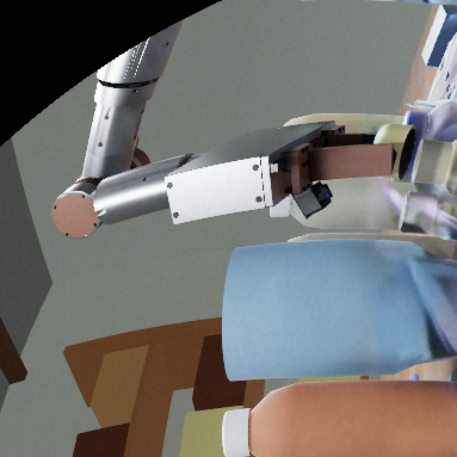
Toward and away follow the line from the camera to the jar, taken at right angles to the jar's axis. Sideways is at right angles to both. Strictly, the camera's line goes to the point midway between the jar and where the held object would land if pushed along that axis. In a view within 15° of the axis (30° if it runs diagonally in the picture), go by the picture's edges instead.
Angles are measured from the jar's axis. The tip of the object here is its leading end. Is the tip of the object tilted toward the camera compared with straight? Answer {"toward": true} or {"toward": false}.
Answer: {"toward": true}
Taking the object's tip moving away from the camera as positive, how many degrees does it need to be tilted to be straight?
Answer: 15°
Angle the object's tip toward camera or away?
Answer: away
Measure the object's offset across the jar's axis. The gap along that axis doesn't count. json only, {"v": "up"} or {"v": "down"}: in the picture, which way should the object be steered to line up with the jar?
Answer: {"v": "down"}
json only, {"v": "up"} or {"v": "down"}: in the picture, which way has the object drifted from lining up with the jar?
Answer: {"v": "up"}
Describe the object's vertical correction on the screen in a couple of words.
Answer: Move it down
